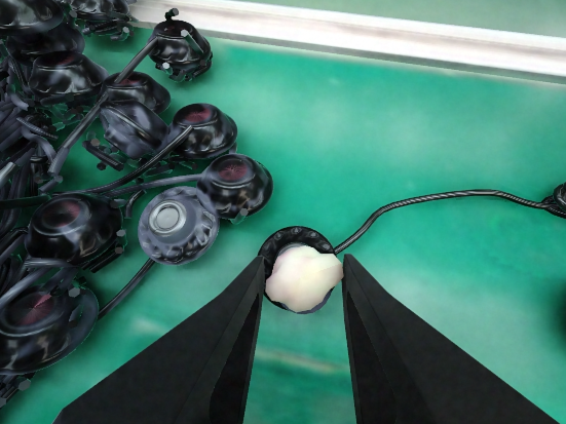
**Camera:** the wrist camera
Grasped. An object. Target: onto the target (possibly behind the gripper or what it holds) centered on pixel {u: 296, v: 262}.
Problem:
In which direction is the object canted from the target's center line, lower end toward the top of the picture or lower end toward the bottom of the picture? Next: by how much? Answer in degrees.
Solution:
0 deg
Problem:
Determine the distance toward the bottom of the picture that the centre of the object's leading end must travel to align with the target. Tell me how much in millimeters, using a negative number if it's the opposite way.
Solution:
-9
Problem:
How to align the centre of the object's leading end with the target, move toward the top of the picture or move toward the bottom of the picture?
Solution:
Up
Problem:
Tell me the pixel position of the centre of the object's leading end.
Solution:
[302, 283]
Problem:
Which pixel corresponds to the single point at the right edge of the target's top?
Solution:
[316, 262]
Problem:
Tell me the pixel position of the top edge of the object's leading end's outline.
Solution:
[302, 253]
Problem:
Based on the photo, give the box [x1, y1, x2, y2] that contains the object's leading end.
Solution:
[273, 253, 331, 314]
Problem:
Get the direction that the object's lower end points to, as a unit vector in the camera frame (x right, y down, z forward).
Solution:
[0.02, 0.38, 0.93]
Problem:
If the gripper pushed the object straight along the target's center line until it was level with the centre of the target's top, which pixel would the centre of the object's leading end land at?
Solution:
[302, 283]
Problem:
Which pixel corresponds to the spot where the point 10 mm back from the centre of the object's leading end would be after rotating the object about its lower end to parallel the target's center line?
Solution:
[302, 281]
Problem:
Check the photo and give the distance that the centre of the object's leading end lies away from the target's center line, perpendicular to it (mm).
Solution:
9
